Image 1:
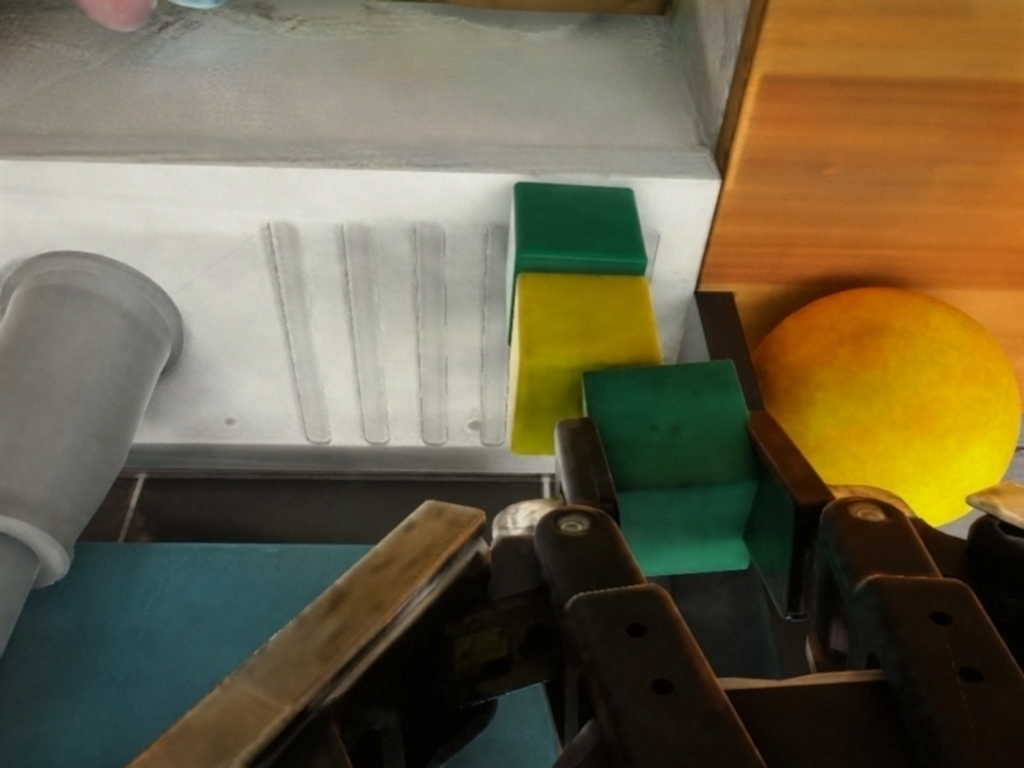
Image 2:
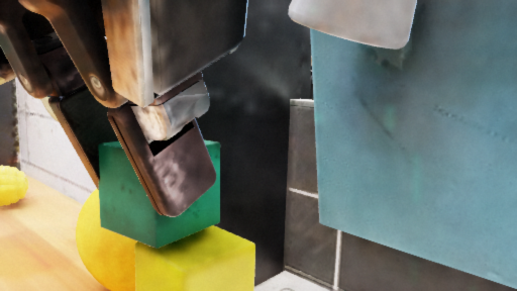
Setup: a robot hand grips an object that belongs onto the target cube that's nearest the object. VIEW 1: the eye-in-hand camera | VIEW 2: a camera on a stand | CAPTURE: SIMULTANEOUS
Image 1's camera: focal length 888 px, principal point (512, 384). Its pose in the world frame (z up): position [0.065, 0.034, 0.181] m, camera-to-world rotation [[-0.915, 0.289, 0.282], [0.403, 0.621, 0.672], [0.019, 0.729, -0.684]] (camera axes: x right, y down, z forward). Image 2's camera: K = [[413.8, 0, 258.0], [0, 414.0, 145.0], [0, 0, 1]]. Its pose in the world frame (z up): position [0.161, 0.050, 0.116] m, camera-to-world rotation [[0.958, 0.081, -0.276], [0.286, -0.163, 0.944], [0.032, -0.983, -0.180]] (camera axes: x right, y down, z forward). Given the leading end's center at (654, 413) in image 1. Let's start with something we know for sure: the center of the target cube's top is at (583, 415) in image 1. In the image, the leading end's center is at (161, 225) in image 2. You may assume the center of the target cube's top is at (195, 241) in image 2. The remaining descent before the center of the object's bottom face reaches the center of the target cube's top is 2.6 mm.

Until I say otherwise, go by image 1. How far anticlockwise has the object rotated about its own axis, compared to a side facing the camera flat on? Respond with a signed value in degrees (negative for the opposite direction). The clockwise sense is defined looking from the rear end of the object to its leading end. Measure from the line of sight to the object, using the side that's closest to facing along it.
-9
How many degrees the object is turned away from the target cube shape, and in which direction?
8° counterclockwise
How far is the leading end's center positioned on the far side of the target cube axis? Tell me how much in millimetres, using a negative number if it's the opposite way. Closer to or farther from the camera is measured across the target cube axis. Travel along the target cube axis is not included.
-1
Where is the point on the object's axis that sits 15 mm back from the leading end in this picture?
(665, 471)
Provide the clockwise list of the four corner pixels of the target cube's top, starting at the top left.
(519, 364), (664, 368), (640, 460), (510, 458)
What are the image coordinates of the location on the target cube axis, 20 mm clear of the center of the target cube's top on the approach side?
(591, 493)
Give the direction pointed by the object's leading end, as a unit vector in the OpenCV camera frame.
[-0.04, -0.73, 0.68]
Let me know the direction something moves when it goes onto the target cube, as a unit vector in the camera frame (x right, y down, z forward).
[-0.02, -0.73, 0.68]
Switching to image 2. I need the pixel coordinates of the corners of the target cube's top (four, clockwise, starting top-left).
(133, 240), (203, 219), (257, 242), (186, 270)
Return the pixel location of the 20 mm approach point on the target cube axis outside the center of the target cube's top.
(196, 183)
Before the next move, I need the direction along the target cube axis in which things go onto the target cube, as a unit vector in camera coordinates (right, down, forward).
[-0.03, 0.98, 0.18]
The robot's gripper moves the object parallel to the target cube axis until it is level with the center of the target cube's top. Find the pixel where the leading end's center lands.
(161, 232)
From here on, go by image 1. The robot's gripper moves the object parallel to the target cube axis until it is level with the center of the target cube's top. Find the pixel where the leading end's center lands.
(652, 403)
